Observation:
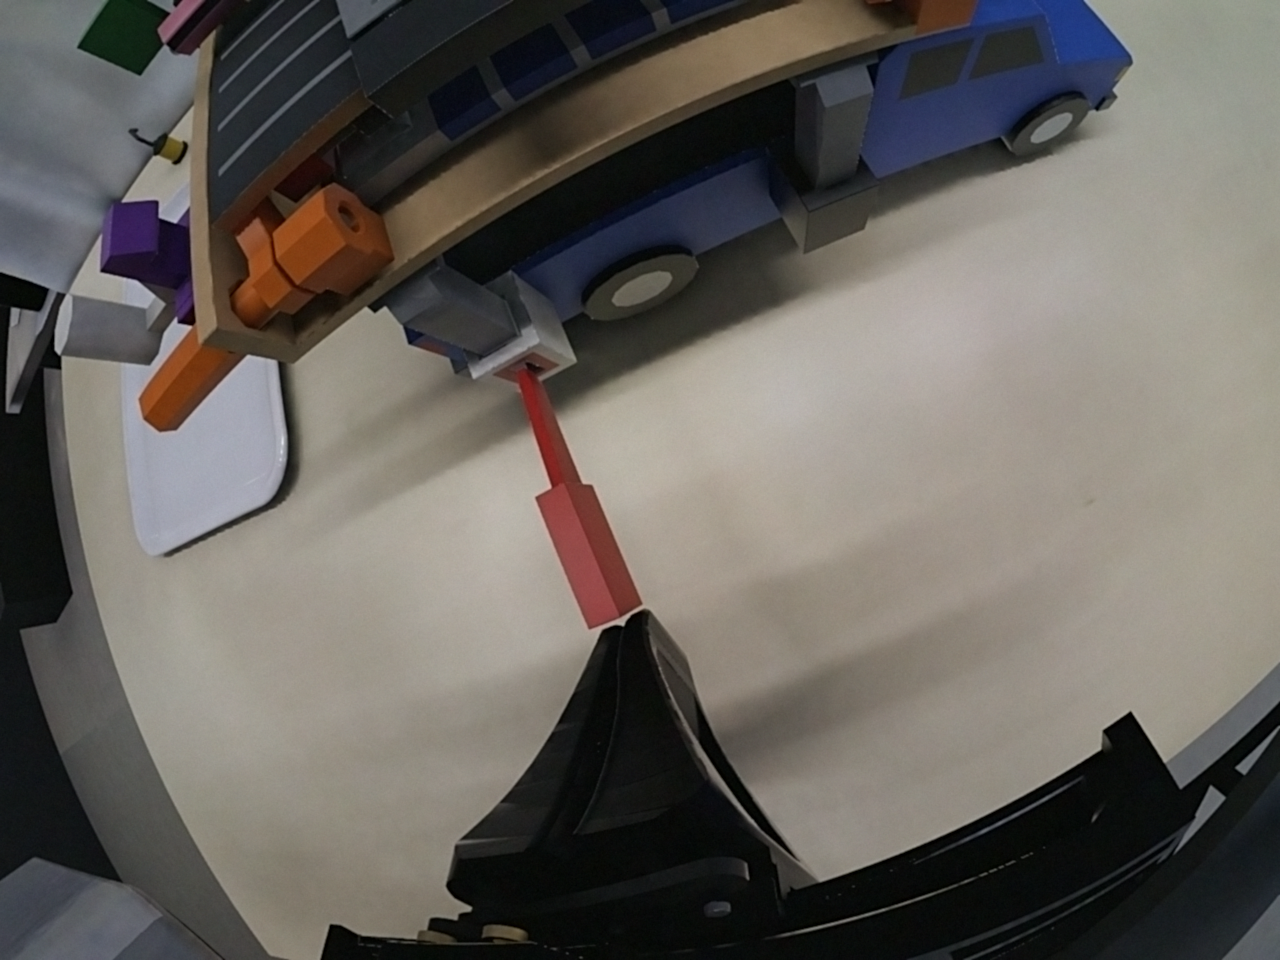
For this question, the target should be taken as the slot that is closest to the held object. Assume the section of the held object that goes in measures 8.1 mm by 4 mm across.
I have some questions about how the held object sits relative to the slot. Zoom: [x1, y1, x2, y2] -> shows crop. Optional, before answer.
[450, 320, 590, 460]
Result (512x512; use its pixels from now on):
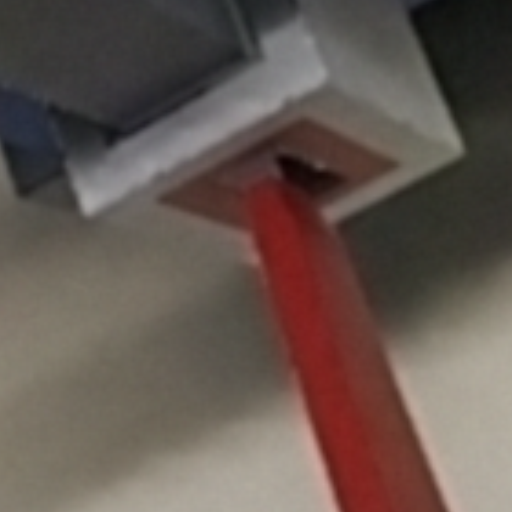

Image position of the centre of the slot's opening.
[283, 180]

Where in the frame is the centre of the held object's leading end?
[275, 186]

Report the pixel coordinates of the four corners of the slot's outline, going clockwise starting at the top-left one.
[220, 180], [274, 151], [342, 180], [291, 207]

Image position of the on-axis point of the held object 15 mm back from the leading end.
[341, 355]

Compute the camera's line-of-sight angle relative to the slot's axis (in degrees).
71

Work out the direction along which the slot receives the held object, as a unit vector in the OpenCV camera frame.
[-0.38, -0.92, 0.07]

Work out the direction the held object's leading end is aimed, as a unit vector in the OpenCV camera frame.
[-0.39, -0.91, 0.16]

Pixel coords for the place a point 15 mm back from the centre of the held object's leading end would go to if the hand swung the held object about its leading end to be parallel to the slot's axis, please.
[341, 361]

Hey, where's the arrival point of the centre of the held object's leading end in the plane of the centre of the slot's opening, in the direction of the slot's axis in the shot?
[265, 159]

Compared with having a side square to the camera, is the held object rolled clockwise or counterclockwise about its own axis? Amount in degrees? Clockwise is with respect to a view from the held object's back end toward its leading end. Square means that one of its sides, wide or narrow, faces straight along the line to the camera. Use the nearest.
22 degrees counterclockwise

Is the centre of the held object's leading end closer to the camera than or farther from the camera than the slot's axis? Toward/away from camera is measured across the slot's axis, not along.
Closer

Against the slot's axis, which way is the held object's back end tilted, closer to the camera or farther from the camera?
Closer

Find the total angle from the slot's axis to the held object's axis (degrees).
5
